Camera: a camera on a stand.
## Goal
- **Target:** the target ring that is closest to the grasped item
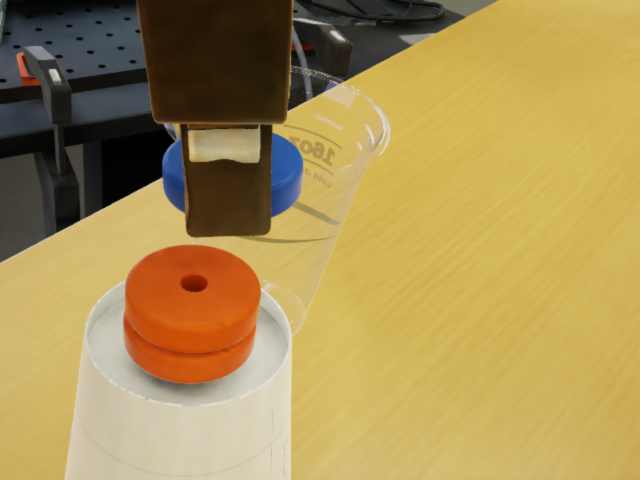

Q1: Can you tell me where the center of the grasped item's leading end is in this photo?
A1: [233, 188]
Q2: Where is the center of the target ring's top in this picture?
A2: [194, 282]
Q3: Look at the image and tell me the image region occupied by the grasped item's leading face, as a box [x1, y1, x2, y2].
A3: [163, 154, 301, 227]
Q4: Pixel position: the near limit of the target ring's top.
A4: [189, 327]
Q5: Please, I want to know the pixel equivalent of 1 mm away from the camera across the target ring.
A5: 2.3
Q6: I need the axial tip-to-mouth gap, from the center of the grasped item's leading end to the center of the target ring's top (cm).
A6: 2.51 cm
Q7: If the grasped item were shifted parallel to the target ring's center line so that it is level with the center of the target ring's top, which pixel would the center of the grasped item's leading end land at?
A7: [226, 261]
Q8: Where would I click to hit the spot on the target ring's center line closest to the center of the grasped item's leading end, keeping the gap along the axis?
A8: [199, 208]
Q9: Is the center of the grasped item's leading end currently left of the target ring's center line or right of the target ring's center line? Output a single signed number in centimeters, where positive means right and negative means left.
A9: 0.87
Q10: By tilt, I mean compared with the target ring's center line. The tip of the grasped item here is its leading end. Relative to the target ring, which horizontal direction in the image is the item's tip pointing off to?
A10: Right
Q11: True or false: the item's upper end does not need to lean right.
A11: false
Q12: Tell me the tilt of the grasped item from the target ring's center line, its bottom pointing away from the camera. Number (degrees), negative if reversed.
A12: -1.3
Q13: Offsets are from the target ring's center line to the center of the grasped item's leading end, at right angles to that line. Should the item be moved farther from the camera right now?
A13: No
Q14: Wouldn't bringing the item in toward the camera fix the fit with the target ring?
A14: Yes
